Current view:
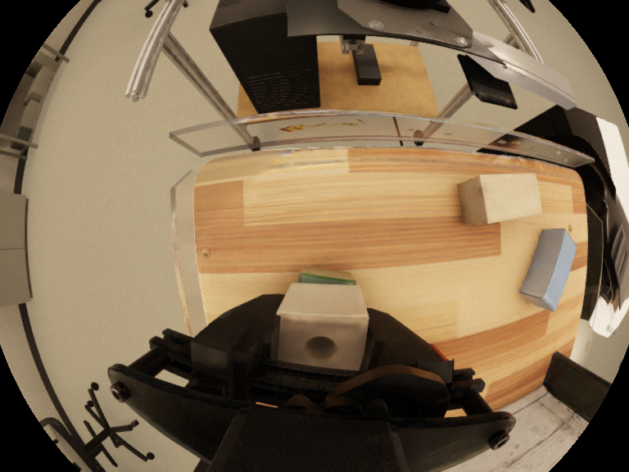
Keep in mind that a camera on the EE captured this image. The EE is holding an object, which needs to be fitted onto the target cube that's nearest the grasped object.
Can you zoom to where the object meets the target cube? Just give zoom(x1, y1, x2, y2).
zoom(250, 260, 390, 400)
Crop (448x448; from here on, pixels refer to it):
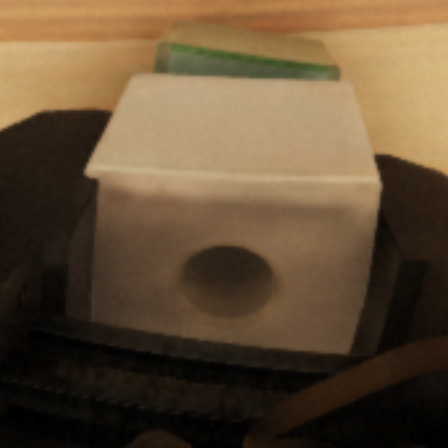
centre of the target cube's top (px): (235, 145)
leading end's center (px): (238, 169)
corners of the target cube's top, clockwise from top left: (157, 40), (342, 67), (309, 239), (134, 214)
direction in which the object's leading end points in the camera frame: [0.08, -0.16, 0.98]
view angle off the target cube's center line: 17.3°
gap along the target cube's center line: 11.5 mm
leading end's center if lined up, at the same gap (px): (234, 168)
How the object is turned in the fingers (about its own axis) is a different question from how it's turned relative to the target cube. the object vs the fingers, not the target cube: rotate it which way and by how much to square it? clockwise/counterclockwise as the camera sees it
clockwise, 5.8°
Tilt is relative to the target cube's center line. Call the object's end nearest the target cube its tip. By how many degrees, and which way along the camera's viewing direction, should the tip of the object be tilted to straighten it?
9.2° away from the camera
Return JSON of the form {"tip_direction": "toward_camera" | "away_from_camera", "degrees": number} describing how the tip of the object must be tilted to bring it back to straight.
{"tip_direction": "away_from_camera", "degrees": 9.2}
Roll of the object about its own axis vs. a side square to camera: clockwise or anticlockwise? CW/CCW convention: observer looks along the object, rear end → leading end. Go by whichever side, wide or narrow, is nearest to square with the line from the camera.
anticlockwise
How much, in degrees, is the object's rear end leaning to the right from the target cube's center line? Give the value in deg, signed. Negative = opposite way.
-1.3
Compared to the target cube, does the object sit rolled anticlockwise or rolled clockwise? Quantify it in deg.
anticlockwise, 6.5°
